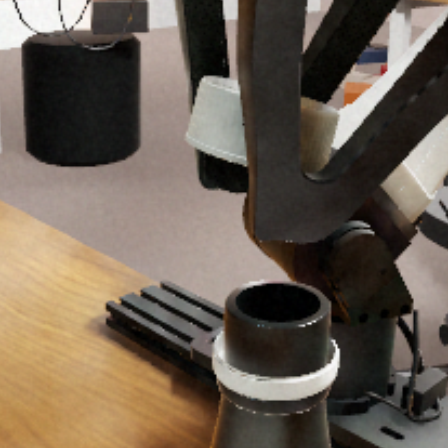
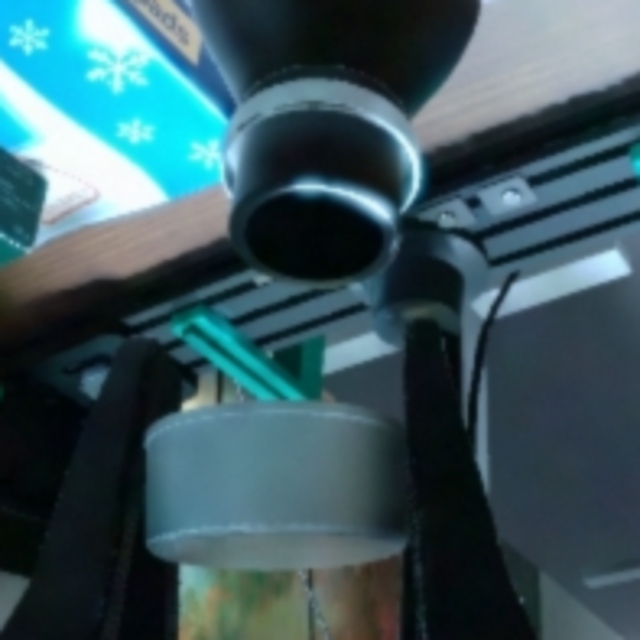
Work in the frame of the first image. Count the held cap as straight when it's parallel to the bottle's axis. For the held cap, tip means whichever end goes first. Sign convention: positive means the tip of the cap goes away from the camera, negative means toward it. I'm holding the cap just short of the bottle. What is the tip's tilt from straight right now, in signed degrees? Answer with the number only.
-8
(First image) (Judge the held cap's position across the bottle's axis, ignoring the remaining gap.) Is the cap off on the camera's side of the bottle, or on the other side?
the camera's side
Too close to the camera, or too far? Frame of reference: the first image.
Too close.
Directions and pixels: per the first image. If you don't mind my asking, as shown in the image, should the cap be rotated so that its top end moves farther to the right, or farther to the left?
Its top end should move 12° farther to the left.
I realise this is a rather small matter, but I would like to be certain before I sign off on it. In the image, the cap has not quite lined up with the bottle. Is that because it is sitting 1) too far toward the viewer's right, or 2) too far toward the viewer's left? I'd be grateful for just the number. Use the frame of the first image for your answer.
2
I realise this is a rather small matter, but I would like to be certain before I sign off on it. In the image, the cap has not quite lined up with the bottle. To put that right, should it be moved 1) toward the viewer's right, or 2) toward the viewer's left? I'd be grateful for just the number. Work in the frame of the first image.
1
